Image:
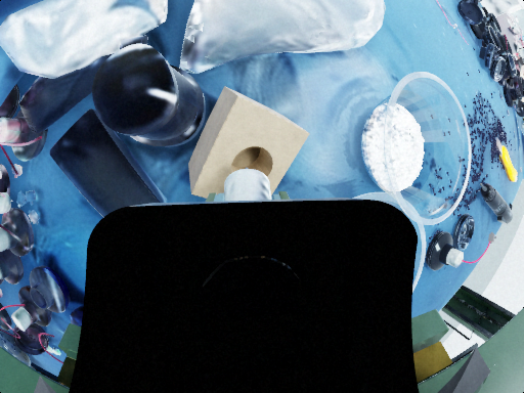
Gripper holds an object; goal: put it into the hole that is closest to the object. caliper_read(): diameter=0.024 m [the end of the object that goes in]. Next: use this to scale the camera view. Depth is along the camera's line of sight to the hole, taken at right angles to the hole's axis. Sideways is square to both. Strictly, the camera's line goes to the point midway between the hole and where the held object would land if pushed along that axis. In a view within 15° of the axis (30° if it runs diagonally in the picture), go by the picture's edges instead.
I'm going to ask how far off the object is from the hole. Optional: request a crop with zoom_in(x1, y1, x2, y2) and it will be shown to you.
zoom_in(190, 110, 300, 220)
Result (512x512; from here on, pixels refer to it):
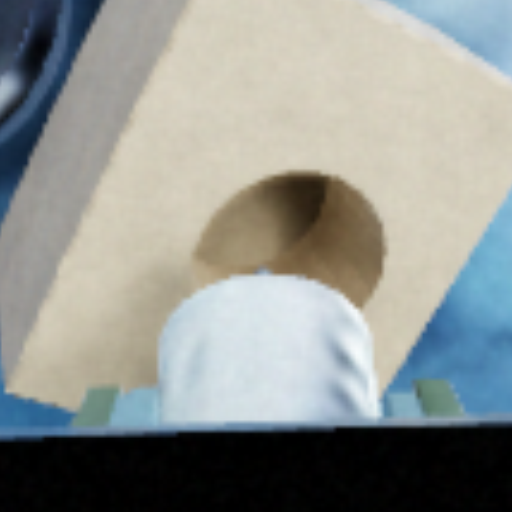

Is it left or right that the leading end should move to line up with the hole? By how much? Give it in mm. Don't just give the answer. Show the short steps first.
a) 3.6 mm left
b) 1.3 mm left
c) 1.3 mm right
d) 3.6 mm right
Leading end at x=262, y=274, hole at x=290, y=264
Gap along the axis ≈ 1.5 mm
Pushed straight in, it lands at x=259, y=268
Its miss has a component of 28.8 px left
Scale that way ≈ 8.06 px/mm
Offset = 28.8 / 8.06 = 3.6 mm
=> d

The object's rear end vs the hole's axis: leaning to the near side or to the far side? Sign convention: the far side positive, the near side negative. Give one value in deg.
5

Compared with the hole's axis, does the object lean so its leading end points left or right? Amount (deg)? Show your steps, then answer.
Leading end at x=262, y=274
20 mm back along its center line: x=266, y=392
If it were straight, that would be at x=311, y=359
The difference has a component of 56.2 px left
At about 9.25 px/mm, that's 56.2 / 9.25 = 6.1 mm
Its rear end leans asin(6.1 / 20) = 18° that way, so its leading end points right
=> right, 18°

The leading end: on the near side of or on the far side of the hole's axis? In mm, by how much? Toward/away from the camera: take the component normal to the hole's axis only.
near side, 1.9 mm

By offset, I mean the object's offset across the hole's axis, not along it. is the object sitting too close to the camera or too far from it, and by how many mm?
too close to the camera, 1.9 mm

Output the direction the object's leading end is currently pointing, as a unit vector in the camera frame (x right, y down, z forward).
[-0.07, -0.74, 0.67]

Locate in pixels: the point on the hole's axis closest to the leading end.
x=294, y=270
